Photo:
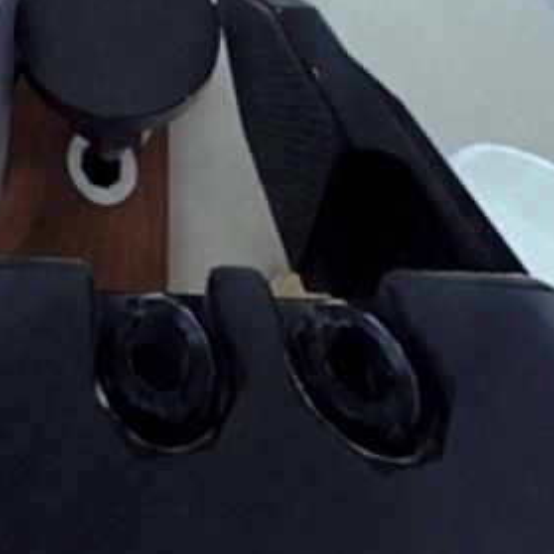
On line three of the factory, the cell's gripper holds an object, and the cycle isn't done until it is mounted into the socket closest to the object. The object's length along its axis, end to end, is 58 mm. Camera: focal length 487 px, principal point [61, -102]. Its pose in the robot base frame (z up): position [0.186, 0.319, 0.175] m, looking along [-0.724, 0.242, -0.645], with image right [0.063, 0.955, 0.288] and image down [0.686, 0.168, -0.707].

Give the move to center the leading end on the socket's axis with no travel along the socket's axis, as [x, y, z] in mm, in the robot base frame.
[1.8, 0.2, 0.0]
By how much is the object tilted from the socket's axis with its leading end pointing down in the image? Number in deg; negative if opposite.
2
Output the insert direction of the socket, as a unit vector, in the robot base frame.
[0.00, 0.00, -1.00]
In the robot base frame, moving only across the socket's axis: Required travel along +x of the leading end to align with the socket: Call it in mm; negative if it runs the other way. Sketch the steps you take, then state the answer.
Move right ≈ 0.3 mm, along [0.07, 1.00, 0.00]
Move down in the image ≈ 1.8 mm, along [1.00, -0.07, 0.00]
x: 0.3 × 0.07 + 1.8 × 1.0 = 1.8 mm
=> 1.8
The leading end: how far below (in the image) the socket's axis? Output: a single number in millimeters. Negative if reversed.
-1.8
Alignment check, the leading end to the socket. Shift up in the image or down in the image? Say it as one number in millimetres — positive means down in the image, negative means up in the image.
1.8
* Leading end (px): [109, 146]
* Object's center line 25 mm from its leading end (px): [111, 101]
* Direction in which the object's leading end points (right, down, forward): [0.04, 0.77, 0.64]
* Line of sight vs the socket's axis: 28°
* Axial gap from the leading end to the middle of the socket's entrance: 6.8 mm
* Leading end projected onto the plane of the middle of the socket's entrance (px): [100, 156]
